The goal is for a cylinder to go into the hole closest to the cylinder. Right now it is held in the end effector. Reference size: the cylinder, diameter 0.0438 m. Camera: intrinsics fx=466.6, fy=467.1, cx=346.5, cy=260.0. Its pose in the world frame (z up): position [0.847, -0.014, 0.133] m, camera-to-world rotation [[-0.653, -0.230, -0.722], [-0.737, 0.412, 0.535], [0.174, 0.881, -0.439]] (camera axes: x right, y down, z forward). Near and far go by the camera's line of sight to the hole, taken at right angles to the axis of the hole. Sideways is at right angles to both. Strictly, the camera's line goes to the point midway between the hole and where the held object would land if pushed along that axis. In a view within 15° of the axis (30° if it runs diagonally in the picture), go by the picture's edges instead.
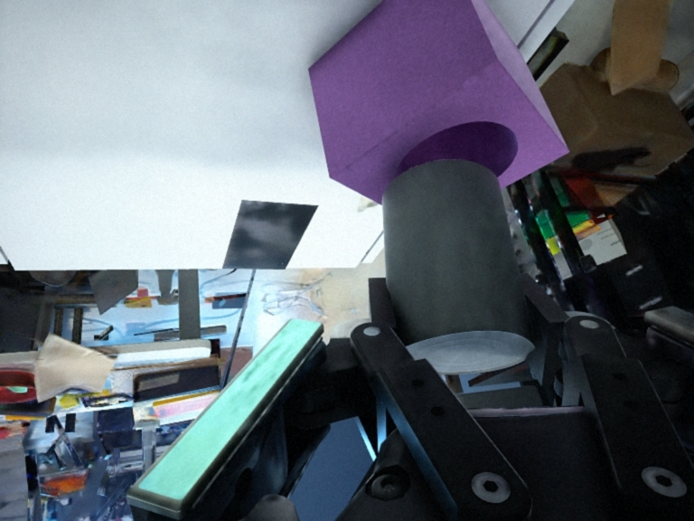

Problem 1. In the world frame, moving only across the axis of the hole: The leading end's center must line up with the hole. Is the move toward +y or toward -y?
-y
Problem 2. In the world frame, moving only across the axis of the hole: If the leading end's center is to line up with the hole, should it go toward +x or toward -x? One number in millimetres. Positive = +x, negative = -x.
-4.6
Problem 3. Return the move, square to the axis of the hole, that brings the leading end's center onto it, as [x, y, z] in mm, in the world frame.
[-4.6, -8.3, 0.0]
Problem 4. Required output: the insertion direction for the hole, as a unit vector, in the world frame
[0.00, 0.00, -1.00]
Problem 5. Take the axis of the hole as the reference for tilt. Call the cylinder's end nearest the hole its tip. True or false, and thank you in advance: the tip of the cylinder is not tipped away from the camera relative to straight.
False
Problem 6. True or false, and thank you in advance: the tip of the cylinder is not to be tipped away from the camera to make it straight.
True
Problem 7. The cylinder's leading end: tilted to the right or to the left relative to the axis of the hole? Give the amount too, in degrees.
7° right
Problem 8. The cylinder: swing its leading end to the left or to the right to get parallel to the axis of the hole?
Left
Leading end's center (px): (439, 196)
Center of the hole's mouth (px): (455, 166)
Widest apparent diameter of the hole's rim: 128 px
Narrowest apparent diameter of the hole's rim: 68 px
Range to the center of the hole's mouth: 18.9 cm
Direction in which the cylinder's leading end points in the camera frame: [-0.02, -0.87, 0.50]
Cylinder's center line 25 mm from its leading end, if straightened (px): (458, 254)
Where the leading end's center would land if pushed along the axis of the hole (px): (431, 172)
